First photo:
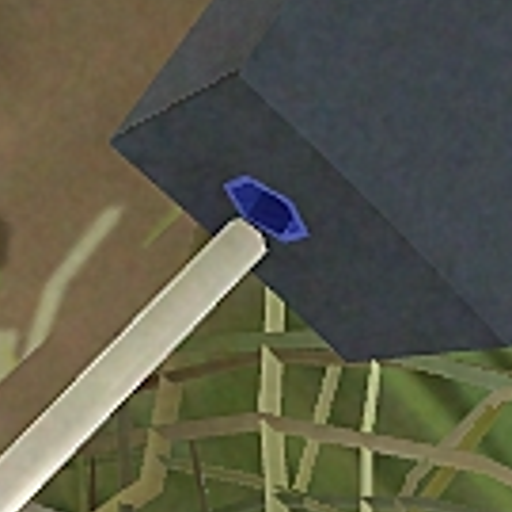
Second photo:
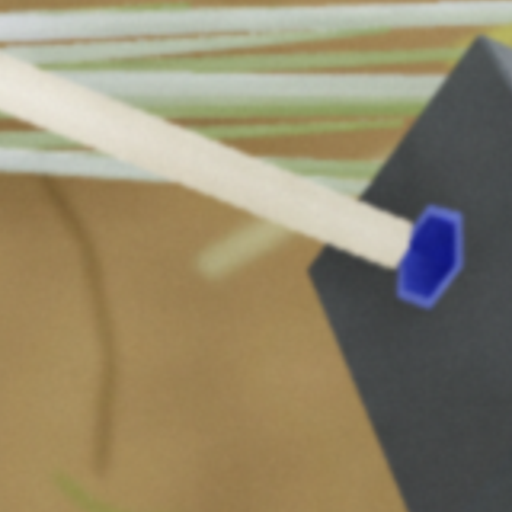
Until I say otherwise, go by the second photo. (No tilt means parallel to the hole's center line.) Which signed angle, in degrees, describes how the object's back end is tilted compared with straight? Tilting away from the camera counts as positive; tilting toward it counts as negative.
+9°

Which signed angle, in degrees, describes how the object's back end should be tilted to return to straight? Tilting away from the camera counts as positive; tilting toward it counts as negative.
-9°
